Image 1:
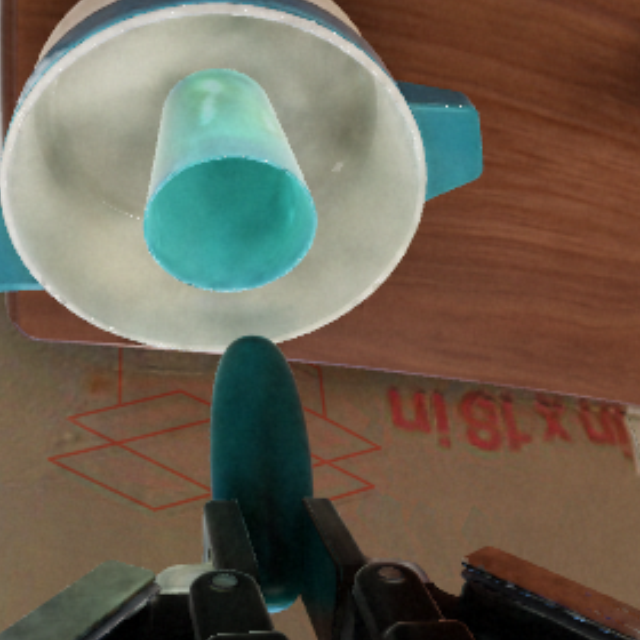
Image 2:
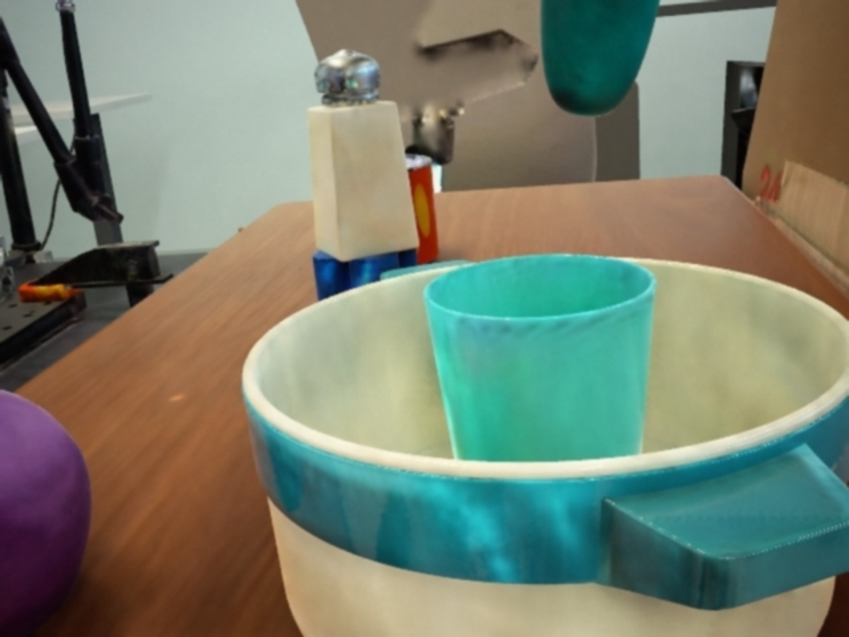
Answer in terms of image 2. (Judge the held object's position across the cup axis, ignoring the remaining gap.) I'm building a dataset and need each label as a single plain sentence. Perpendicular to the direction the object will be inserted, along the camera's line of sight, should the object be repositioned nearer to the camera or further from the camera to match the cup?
It should be repositioned nearer to the camera.

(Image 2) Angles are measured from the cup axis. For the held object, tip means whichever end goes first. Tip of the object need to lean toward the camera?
No

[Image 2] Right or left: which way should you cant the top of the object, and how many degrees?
Left, 9.7 degrees

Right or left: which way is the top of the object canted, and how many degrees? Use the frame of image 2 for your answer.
Right, 9.7 degrees

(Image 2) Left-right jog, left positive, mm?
11 mm

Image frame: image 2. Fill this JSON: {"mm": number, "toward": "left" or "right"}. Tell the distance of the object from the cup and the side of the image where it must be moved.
{"mm": 11, "toward": "left"}

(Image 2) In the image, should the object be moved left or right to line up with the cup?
Left
